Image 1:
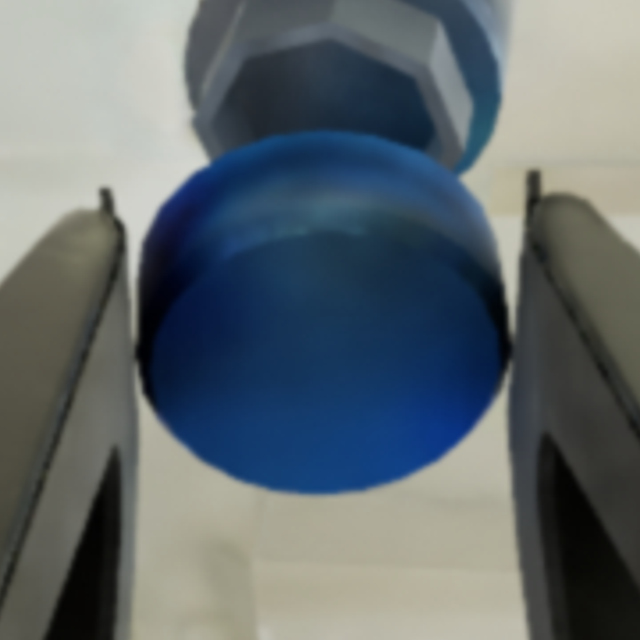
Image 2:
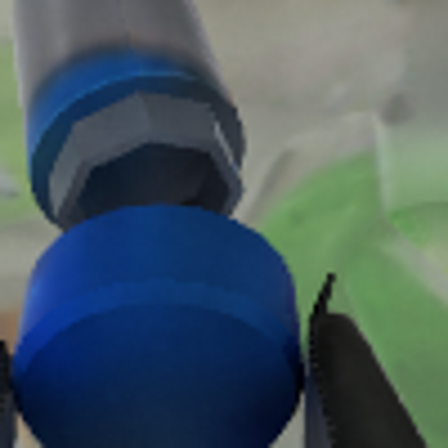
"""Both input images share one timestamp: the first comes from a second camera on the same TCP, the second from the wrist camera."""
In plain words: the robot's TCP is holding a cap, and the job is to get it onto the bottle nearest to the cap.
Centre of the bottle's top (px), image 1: (327, 138)
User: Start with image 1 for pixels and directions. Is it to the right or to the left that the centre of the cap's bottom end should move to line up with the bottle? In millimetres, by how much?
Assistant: 2.1 mm left
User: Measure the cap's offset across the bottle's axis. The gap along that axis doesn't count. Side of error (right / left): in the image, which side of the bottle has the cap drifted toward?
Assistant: Right
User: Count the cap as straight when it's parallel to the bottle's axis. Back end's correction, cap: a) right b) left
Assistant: b
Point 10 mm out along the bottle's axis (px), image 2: (169, 278)
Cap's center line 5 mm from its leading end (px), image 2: (159, 351)
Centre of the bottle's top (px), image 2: (150, 205)
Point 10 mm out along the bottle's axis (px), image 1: (305, 217)
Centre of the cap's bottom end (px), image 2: (160, 306)
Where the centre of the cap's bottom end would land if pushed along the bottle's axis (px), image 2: (134, 196)
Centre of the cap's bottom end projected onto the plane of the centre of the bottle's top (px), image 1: (349, 159)
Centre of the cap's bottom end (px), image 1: (318, 278)
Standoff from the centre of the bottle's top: 14.6 mm
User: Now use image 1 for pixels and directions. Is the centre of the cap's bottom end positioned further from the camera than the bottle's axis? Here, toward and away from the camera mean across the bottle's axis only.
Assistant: Yes
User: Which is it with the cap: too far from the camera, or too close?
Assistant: Too far from the camera, 1.4 mm.
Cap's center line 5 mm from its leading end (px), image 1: (322, 323)
